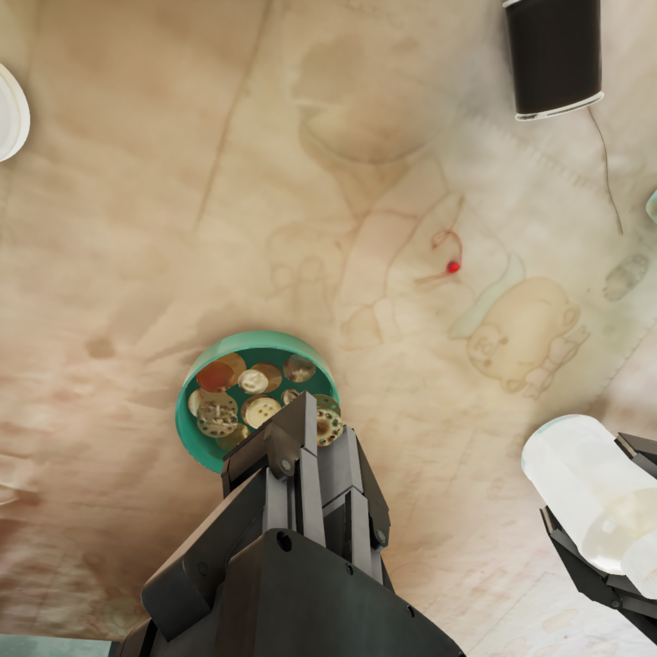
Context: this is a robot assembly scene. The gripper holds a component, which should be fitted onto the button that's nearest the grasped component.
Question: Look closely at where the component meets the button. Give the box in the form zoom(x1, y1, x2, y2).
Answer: zoom(230, 340, 350, 460)
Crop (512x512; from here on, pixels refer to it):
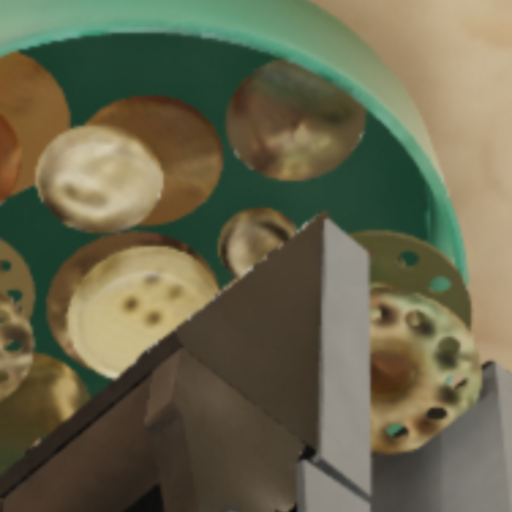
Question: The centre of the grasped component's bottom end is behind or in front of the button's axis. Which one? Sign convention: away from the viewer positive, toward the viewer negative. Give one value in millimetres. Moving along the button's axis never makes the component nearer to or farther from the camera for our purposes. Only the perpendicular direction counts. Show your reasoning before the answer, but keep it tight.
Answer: Leading end at (378, 309), button at (296, 123)
Gap along the axis ≈ 39.9 mm
Pushed straight on, it lands at (334, 122)
Its miss has a component of 7.0 px away from the viewer
Scale that way ≈ 6.81 px/mm
Offset = 7.0 / 6.81 = 1.0 mm
Answer: 1.0
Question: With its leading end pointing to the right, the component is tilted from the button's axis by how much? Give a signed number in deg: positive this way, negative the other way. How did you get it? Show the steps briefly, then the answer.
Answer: Leading end at (378, 309)
10 mm back along its center line: (379, 368)
If it were straight, that would be at (391, 367)
The difference has a component of 12.4 px to the left
At about 9.67 px/mm, that's 12.4 / 9.67 = 1.3 mm
Its tail end leans asin(1.3 / 10) = 7° that way, so its leading end points to the right
Answer: 7
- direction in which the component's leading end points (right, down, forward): [-0.03, -0.44, 0.90]
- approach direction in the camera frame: [-0.16, -0.43, 0.89]
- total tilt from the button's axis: 7 deg
